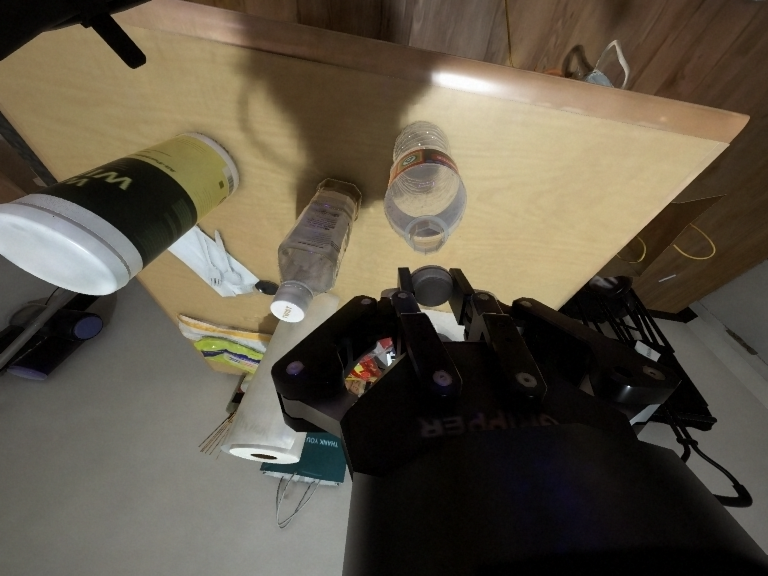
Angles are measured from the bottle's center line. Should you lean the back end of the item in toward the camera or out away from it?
away
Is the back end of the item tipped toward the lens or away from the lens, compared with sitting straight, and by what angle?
Toward the lens, 9°
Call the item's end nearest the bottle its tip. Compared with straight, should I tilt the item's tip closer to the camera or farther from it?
Closer to the camera.
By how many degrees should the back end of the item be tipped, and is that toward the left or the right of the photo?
6°, toward the left.
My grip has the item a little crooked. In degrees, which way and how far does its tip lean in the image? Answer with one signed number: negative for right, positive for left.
6°
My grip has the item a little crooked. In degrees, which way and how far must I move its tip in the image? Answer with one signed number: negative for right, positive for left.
-6°
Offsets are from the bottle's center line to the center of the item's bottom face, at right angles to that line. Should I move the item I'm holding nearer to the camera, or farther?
I should move it nearer.
